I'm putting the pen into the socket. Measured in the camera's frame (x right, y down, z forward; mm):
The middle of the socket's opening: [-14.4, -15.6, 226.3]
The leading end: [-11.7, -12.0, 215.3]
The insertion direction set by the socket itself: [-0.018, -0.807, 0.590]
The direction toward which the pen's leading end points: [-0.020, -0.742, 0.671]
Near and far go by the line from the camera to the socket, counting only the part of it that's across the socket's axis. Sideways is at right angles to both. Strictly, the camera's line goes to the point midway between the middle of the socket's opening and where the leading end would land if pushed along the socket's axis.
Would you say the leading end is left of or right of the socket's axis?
right

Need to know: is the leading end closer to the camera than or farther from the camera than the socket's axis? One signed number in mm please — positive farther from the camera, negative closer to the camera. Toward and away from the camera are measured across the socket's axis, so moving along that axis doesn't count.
-7

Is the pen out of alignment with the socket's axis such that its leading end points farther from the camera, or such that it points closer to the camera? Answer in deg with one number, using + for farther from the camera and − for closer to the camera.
5.9

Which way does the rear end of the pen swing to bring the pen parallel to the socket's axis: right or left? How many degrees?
right, 0.3°
